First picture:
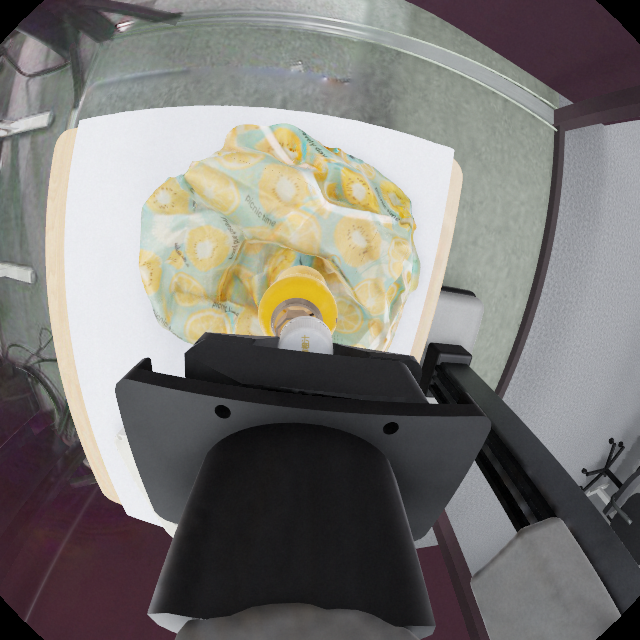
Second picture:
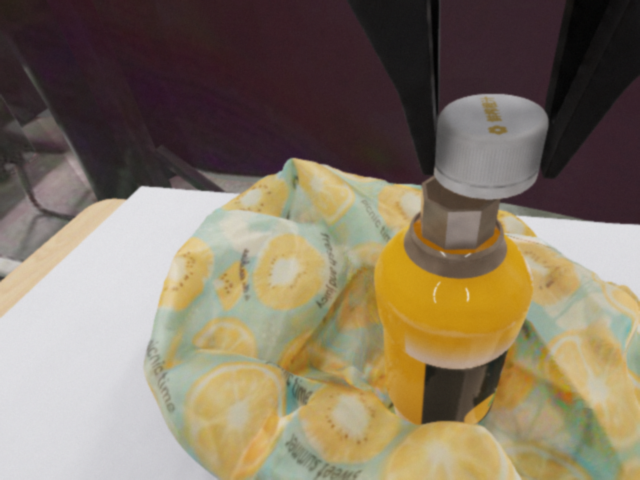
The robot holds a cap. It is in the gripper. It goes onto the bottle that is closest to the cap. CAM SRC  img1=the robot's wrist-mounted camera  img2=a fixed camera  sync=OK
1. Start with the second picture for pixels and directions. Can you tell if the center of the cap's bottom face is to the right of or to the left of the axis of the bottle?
right

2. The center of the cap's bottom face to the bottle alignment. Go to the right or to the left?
left

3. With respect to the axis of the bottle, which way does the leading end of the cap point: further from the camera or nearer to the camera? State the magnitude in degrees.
further, 1°
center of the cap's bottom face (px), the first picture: [305, 340]
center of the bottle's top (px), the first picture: [295, 336]
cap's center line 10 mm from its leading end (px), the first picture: [305, 347]
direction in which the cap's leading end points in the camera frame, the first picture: [-0.03, -0.34, 0.94]
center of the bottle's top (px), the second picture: [459, 189]
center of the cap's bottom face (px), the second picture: [483, 170]
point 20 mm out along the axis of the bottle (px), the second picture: [465, 135]
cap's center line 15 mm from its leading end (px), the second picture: [490, 127]
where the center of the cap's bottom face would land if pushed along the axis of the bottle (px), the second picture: [480, 189]
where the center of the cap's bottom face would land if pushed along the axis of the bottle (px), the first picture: [305, 336]
